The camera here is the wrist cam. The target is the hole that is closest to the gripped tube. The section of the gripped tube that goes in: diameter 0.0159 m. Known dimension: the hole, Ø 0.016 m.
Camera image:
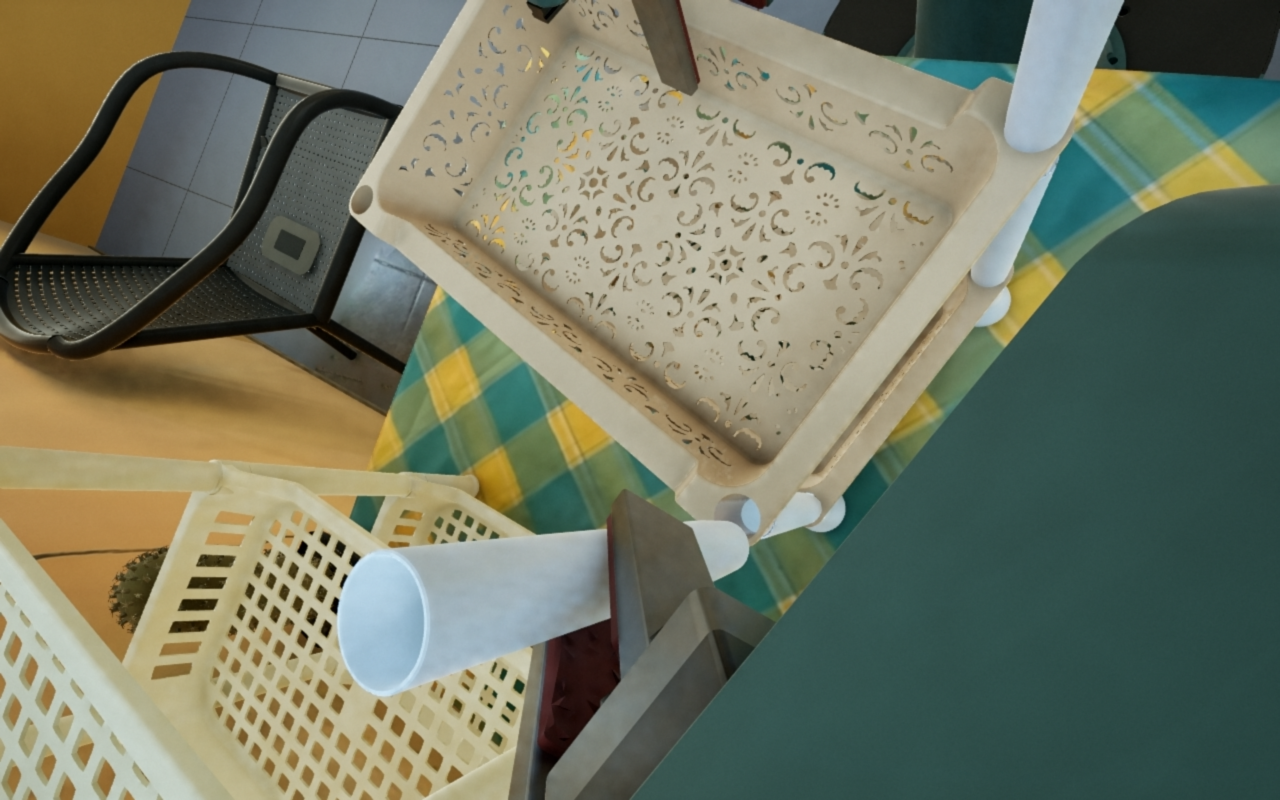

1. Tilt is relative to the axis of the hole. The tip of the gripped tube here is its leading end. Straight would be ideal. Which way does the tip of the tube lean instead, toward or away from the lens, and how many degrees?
Toward the lens, 5°
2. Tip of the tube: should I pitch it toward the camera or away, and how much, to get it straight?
Away, 5°
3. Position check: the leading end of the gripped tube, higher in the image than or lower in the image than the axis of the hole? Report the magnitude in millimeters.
Lower, 8.2 mm
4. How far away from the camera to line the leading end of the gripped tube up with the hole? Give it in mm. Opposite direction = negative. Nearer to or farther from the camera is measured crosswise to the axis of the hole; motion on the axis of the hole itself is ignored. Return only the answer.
0.9
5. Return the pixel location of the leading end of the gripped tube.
(725, 546)
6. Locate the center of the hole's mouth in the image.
(736, 517)
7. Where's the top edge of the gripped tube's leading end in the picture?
(720, 521)
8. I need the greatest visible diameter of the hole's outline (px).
49 px
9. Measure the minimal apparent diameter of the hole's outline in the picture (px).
46 px
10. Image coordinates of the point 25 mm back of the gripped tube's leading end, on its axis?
(691, 553)
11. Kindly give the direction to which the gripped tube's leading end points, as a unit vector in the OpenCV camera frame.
[0.50, 0.13, 0.86]
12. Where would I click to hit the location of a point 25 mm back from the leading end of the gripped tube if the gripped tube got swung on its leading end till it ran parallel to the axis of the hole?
(698, 552)
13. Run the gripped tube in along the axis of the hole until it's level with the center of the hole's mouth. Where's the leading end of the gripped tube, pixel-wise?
(743, 541)
